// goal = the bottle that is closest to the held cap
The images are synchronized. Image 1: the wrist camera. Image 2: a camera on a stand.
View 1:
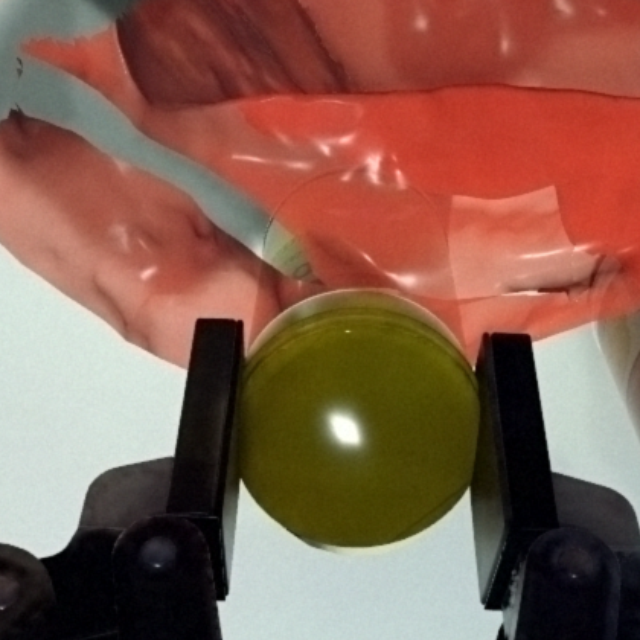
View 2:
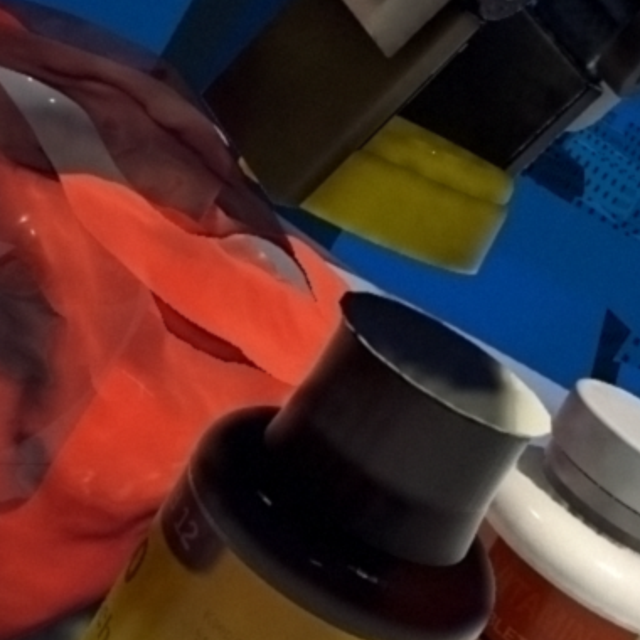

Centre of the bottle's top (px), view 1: [358, 483]
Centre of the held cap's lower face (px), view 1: [355, 402]
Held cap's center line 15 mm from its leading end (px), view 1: [358, 443]
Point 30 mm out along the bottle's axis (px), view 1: [359, 594]
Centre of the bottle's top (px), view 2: [446, 360]
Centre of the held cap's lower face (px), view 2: [358, 216]
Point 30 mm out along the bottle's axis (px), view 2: [555, 185]
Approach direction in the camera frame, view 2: [-0.52, 0.85, 0.11]
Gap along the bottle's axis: 9 mm
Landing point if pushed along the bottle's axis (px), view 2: [327, 268]
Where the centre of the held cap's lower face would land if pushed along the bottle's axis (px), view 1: [355, 373]
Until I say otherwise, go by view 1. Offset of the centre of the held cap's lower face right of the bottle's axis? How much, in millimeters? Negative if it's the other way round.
0
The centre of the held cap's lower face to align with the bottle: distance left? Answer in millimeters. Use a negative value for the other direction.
0
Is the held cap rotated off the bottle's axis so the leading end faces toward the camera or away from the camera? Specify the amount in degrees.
Away, 8°
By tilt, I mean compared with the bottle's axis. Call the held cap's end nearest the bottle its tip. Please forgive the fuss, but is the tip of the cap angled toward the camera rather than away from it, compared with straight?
No
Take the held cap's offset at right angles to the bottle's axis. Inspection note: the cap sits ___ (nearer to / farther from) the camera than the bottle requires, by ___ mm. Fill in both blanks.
Nearer to, 24 mm
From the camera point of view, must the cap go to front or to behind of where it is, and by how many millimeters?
To behind, 24 mm
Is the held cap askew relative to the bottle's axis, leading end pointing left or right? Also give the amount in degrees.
Left, 1°
